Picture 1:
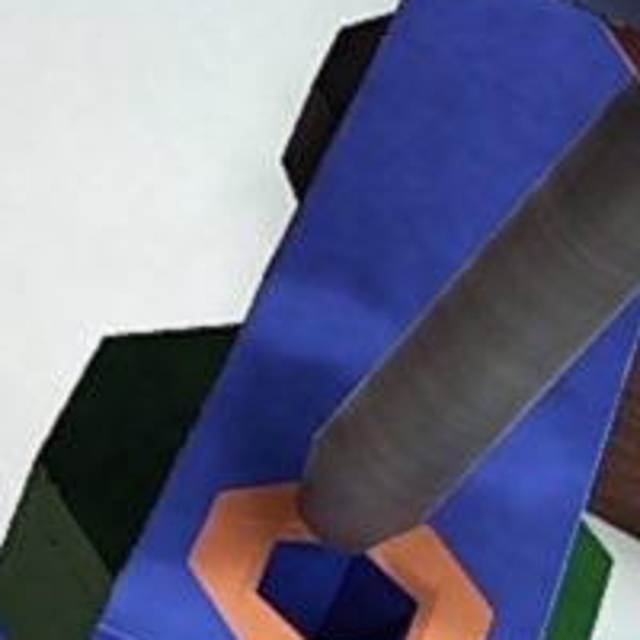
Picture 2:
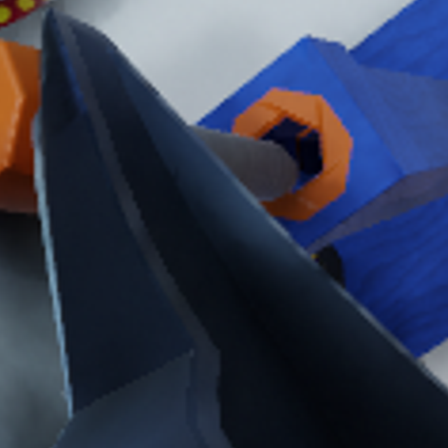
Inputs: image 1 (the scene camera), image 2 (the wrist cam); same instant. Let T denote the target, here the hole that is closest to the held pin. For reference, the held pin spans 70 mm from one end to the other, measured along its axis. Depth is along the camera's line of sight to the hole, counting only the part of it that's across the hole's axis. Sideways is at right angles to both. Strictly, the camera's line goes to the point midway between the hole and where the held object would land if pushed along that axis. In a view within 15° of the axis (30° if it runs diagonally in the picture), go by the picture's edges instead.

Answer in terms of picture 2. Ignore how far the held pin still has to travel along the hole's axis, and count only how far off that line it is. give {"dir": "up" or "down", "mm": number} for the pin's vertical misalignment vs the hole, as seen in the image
{"dir": "down", "mm": 3.2}
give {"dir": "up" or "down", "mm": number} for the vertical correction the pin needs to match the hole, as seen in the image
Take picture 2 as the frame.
{"dir": "up", "mm": 3.2}
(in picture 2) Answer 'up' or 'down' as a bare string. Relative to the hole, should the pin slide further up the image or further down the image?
up
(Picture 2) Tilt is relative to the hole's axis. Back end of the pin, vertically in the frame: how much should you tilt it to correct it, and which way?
10°, down
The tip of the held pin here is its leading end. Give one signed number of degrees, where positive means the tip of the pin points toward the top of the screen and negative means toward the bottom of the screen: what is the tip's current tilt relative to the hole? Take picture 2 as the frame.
-10
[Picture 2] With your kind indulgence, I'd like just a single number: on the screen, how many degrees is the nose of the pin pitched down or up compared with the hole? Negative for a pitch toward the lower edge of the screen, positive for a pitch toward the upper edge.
-10°
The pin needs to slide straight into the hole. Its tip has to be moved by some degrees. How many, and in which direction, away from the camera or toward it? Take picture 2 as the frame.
12 degrees, away from the camera.
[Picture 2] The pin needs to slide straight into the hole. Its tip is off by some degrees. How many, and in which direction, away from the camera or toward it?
12 degrees, toward the camera.
